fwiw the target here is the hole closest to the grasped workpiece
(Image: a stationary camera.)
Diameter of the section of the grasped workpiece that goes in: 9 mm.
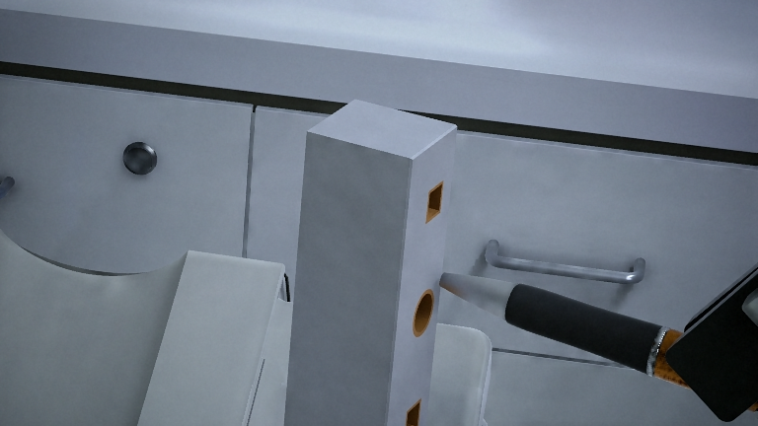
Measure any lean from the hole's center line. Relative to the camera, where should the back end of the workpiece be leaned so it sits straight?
Toward the camera

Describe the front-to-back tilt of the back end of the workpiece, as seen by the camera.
Leaning away from the camera

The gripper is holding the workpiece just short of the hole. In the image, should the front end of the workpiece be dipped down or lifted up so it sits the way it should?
down

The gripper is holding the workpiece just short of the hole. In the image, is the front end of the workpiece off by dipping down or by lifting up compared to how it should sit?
up

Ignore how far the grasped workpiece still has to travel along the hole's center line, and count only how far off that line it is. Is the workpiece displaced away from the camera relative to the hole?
Yes

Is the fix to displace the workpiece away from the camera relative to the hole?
No

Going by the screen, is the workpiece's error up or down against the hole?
The error is up on the screen.

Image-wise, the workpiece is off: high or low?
High
